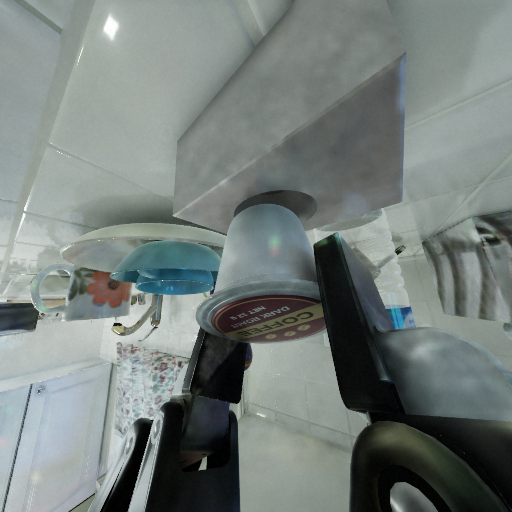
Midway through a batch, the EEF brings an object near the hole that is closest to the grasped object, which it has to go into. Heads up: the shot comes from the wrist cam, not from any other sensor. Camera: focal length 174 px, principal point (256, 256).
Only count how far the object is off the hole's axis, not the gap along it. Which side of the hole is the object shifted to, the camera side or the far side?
The far side, 3.0 mm.
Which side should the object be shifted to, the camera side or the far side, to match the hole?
The camera side, 3.0 mm.
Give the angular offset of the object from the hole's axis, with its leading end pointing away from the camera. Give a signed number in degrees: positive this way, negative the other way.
27
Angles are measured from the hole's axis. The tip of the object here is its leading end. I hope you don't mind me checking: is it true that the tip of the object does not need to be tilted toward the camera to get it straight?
No
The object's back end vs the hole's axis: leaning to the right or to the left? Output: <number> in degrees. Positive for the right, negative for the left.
1
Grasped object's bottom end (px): (264, 234)
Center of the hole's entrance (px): (274, 215)
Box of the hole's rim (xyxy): [233, 190, 317, 231]
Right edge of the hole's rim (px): (316, 210)
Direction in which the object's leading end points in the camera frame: [-0.02, -0.75, 0.66]
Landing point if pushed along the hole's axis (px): (263, 219)
